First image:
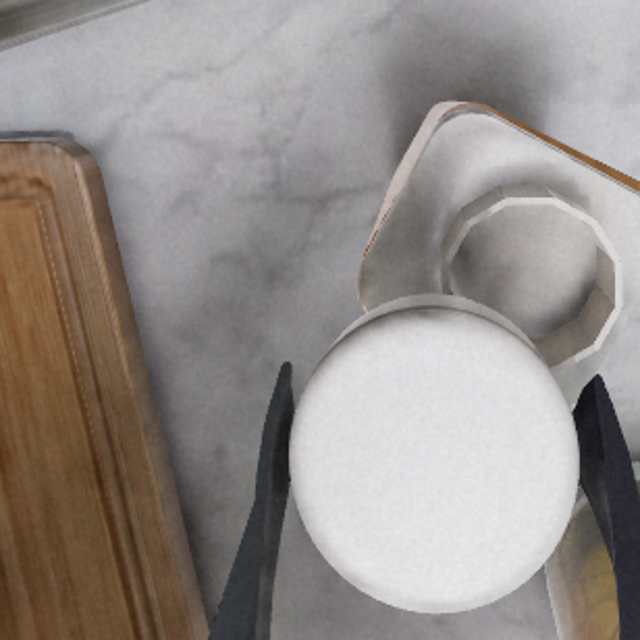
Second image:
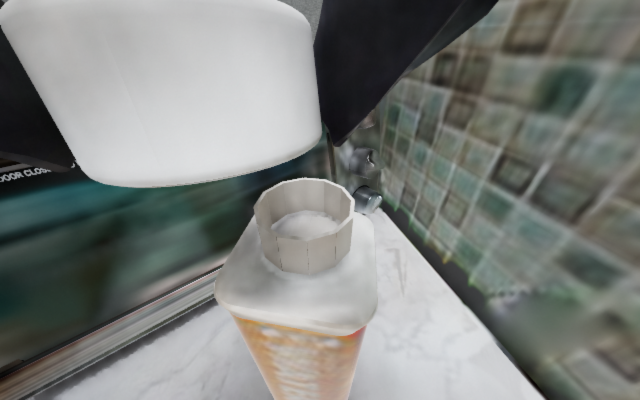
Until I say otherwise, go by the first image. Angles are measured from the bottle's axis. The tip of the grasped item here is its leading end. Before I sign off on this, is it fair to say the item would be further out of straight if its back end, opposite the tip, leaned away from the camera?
No

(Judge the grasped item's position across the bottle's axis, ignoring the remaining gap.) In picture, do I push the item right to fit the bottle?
Yes

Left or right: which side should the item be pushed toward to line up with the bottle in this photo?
right

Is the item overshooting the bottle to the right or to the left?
left

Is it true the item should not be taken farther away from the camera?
Yes
